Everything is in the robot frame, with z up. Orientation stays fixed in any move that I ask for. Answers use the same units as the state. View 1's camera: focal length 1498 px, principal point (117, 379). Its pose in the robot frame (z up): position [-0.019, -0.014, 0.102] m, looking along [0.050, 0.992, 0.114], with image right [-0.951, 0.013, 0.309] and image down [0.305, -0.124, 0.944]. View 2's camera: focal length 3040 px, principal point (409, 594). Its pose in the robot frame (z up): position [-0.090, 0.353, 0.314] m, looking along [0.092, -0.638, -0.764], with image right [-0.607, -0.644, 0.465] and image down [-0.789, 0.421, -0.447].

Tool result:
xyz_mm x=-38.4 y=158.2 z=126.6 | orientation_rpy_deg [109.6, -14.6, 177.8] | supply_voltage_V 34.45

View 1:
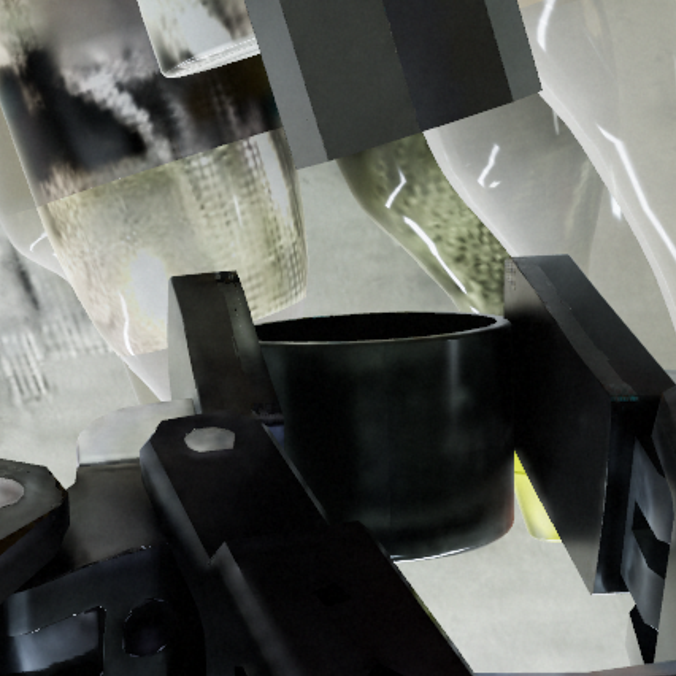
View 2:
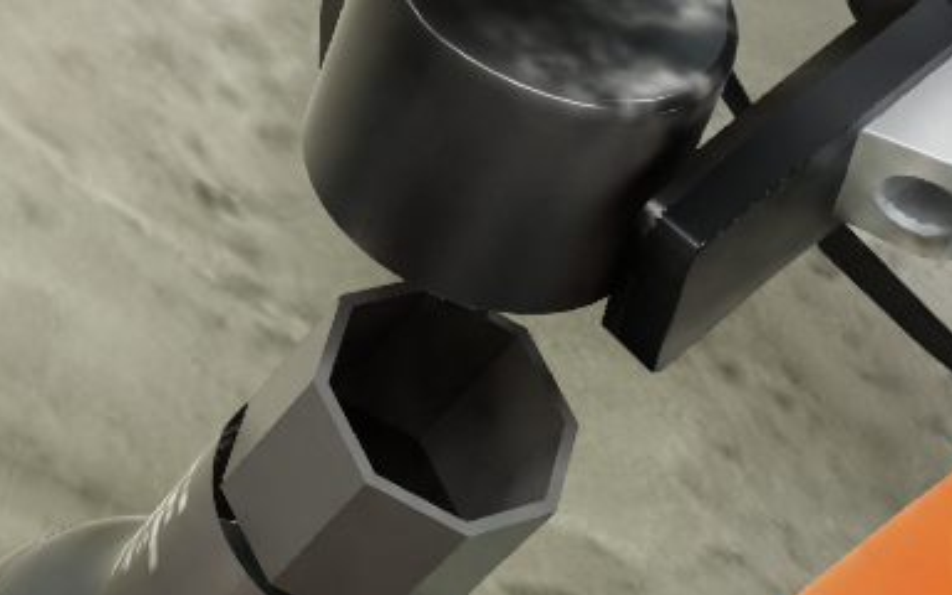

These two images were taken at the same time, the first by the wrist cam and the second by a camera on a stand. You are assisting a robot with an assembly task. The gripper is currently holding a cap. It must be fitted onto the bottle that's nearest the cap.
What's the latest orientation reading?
[109.6, -14.6, 177.8]
